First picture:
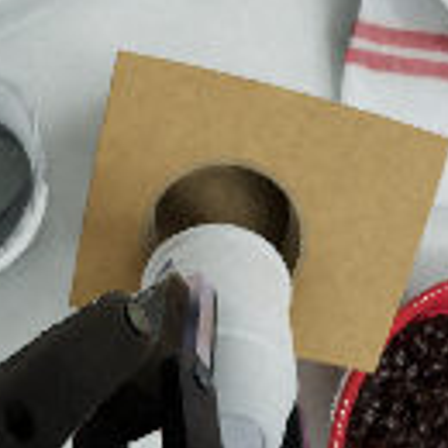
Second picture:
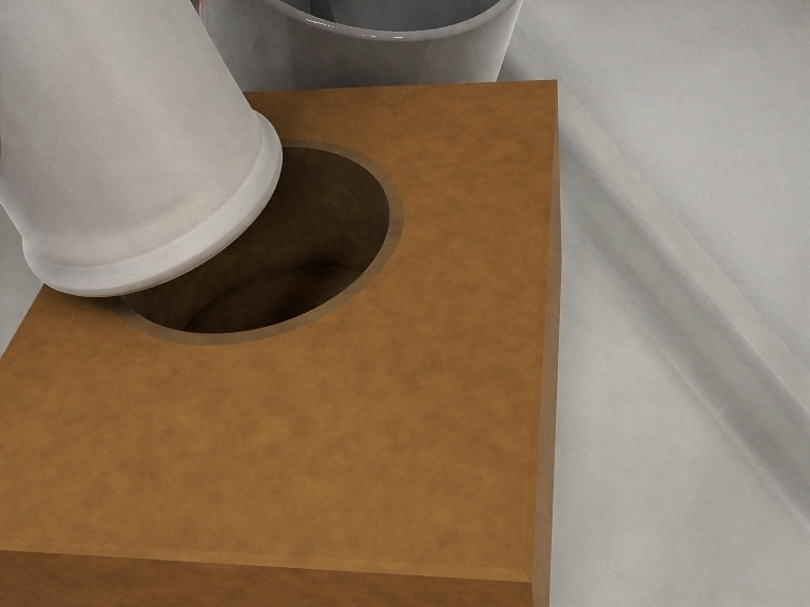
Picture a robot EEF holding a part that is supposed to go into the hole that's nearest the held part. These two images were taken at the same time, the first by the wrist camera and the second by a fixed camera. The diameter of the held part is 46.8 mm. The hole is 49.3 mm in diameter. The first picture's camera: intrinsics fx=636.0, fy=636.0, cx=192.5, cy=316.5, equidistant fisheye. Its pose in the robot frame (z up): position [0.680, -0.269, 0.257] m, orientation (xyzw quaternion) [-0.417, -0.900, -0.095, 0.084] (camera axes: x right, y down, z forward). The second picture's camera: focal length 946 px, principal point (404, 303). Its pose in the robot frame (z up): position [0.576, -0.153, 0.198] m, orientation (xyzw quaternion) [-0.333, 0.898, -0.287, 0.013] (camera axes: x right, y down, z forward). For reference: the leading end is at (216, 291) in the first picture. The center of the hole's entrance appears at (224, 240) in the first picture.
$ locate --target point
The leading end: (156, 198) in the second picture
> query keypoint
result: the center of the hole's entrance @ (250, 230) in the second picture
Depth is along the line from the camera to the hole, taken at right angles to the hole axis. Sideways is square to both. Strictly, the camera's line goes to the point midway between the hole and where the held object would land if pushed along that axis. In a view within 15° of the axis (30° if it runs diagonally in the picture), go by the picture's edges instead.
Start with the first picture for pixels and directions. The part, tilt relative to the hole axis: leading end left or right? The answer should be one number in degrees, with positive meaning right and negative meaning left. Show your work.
Leading end at (216, 291)
50 mm back along its center line: (220, 387)
If it were straight, that would be at (218, 362)
The difference has a component of 0.5 px right
At about 4.08 px/mm, that's 0.5 / 4.08 = 0.1 mm
Its rear end leans asin(0.1 / 50) = 0° that way
Final answer: 0

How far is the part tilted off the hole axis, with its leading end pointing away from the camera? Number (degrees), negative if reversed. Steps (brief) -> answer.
If it were straight, the part would be seen about 20° from end-on
It's seen about 28° from end-on
Its rear end leans 28 - 20 = 8° away from the camera, so its leading end points towards the camera
Final answer: -8

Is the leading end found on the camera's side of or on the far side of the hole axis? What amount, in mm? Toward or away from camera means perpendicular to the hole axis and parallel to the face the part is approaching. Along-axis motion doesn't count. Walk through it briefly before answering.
The first picture: leading end at (216, 291), hole at (224, 240)
The second picture: leading end at (156, 198), hole at (250, 230)
Let g be the gap along the axis, d the offset away from the first picture's camera, and s the offset to the right in the first picture
s ≈ -3.6 mm
In the first picture it looks 15.7 mm out along the axis: 0.27 g + 0.96 d + 0.03 s = 15.7
In the second picture it looks 9.9 mm out along the axis: 0.79 g + 0.1 d - 0.6 s = 9.9
Solving: g = 8.0 mm, d = 14.2 mm
Final answer: Far side, 14.2 mm
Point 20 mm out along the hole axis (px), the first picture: (226, 259)
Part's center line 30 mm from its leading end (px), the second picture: (64, 49)
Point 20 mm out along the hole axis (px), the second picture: (219, 135)
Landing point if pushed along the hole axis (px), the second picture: (170, 234)
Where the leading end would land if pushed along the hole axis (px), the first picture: (215, 283)

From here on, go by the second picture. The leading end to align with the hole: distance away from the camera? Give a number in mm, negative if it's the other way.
-6.4

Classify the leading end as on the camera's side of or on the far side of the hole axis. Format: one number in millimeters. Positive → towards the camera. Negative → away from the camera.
-6.4

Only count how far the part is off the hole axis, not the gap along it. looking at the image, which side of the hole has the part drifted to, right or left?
left

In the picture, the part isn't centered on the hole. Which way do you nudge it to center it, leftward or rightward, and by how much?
Rightward, 13.1 mm
